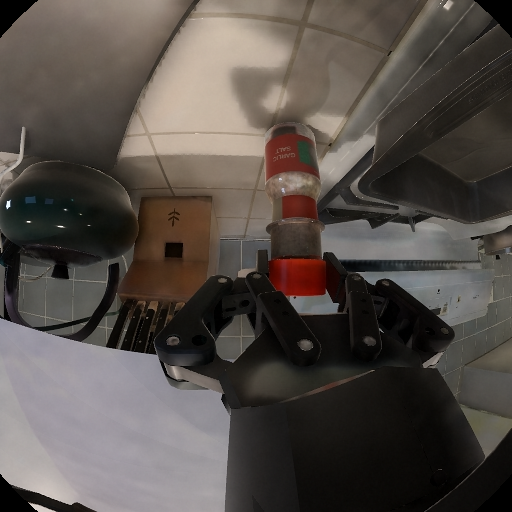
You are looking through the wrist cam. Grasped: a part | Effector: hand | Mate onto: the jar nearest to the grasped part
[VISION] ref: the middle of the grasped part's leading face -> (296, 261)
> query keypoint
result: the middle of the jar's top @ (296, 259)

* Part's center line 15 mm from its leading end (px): (296, 282)
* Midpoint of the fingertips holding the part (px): (294, 261)
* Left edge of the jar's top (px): (270, 260)
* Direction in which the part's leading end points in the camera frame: [0.02, -0.99, 0.12]
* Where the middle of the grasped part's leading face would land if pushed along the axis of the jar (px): (296, 259)
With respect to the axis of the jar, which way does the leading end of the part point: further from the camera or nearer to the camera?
Nearer
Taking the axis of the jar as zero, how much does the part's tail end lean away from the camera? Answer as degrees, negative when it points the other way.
4
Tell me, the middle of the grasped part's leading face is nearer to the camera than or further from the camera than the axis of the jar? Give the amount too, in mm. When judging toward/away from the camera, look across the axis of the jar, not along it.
Unclear from this view: probably between 6.0 mm nearer and 13.0 mm further. I'd look again from closer, or from another side.
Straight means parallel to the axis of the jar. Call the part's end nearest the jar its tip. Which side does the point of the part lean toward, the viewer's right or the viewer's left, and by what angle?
The viewer's right, 2°
